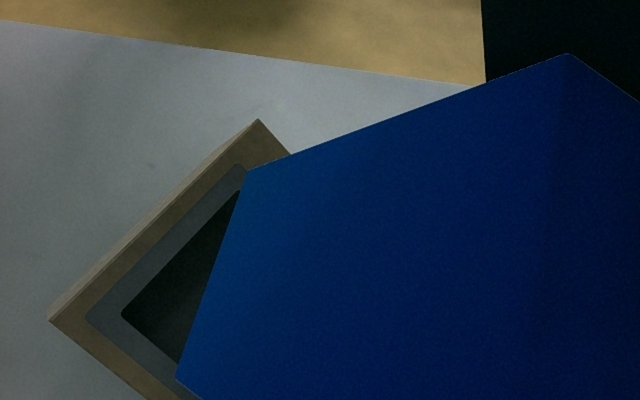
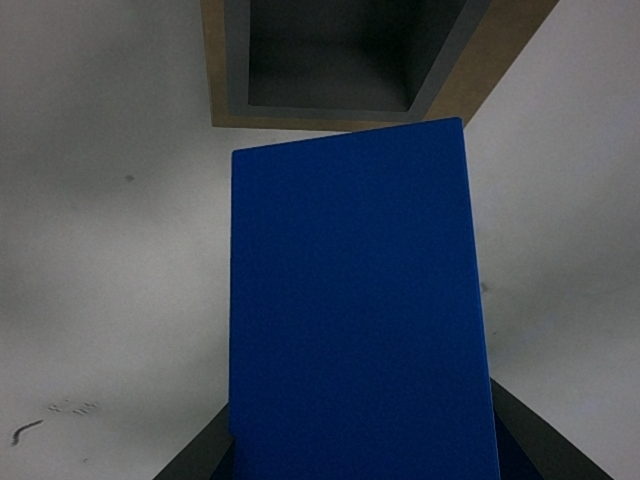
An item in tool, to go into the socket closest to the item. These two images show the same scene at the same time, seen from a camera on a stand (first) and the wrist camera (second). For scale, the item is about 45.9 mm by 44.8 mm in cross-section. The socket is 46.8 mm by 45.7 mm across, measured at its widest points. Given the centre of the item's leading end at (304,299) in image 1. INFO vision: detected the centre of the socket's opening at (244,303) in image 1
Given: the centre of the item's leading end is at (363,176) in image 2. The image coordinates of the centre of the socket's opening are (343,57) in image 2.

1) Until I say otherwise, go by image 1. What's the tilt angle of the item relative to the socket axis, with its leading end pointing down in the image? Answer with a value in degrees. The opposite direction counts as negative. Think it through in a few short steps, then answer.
Leading end at (304,299)
50 mm back along its center line: (495,327)
If it were straight, that would be at (483,313)
The difference has a component of 12.3 px down in the image
At about 7.6 px/mm, that's 12.3 / 7.6 = 1.6 mm
Its rear end leans asin(1.6 / 50) = 2° that way, so its leading end points up in the image
=> -2

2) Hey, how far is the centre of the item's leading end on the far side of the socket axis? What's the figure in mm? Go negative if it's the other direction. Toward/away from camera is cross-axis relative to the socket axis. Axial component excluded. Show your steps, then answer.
Image 1: leading end at (304,299), socket at (244,303)
Image 2: leading end at (363,176), socket at (343,57)
Let g be the gap along the axis, d the offset away from image 1's camera, and s the offset downward in image 1
s ≈ -2.4 mm
In image 1 it looks 13.1 mm out along the axis: 0.37 g + 0.93 d + 0.02 s = 13.1
In image 2 it looks 25.8 mm out along the axis: 0.8 g + 0.55 d + 0.23 s = 25.8
Solving: g = 32.0 mm, d = 1.4 mm
=> +1.4

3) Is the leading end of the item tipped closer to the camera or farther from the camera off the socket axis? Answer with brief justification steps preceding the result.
Leading end at (304,299)
50 mm back along its center line: (495,327)
If it were straight, that would be at (483,313)
The difference has a component of 12.5 px farther from the camera
At about 5.05 px/mm, that's 12.5 / 5.05 = 2.5 mm
Its rear end leans asin(2.5 / 50) = 3° that way, so its leading end points closer to the camera
=> Closer

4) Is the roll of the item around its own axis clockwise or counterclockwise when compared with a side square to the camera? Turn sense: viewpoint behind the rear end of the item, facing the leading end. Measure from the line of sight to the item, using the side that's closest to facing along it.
Clockwise

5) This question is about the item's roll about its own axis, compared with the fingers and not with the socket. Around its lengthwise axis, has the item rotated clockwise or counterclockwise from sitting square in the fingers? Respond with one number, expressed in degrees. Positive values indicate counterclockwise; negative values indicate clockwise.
+10

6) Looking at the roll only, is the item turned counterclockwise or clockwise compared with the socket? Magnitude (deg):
Counterclockwise, 23°

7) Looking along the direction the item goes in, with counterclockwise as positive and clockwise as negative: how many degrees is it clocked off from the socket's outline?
23°
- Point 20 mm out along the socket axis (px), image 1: (274,306)
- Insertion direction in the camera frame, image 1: [-0.51, 0.14, 0.85]
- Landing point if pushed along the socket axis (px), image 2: (355,57)
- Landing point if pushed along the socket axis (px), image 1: (250,294)

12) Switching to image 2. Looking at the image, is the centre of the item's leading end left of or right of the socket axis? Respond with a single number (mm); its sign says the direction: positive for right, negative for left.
+2.8

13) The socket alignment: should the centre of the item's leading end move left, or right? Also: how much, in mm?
Left, 2.8 mm
